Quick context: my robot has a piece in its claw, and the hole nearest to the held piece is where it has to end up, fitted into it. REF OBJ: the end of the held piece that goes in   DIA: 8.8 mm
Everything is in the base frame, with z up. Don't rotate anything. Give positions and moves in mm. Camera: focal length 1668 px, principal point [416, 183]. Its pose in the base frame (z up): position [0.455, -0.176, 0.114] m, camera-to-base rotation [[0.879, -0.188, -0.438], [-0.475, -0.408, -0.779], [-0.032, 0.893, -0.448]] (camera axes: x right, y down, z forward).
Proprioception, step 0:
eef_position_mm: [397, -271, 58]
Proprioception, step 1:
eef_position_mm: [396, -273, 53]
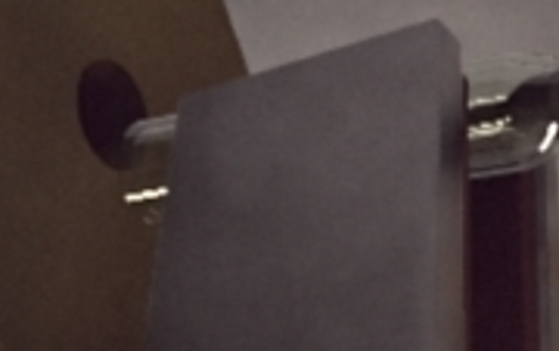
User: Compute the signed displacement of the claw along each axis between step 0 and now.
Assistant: [-1, -2, -5]
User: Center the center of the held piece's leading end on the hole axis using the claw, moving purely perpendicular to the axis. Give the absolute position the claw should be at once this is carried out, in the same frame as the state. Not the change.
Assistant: [396, -270, 48]
